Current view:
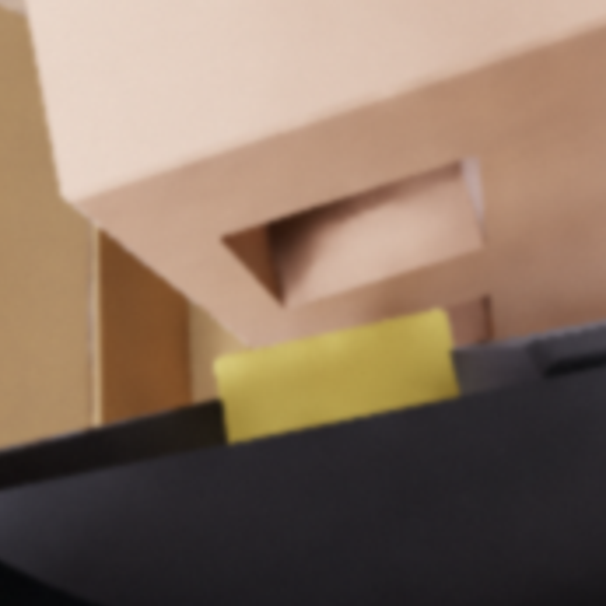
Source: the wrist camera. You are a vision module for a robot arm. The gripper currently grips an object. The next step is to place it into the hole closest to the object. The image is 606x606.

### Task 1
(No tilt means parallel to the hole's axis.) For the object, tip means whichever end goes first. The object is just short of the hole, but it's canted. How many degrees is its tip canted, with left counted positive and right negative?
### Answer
-4°
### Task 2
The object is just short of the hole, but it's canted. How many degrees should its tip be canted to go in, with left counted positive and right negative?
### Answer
+4°
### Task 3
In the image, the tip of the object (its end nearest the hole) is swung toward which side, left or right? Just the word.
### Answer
right
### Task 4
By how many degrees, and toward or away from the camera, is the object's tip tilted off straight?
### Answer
4 degrees, toward the camera.
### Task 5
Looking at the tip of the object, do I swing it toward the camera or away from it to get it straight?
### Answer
Away
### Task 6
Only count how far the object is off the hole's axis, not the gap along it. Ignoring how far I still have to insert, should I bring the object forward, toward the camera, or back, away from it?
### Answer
I should bring it forward.
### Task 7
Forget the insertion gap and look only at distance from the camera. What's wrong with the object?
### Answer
Too far from the camera.
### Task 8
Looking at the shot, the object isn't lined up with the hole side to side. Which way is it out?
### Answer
Left
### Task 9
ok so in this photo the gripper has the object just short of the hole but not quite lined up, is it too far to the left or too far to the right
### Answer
too far to the left
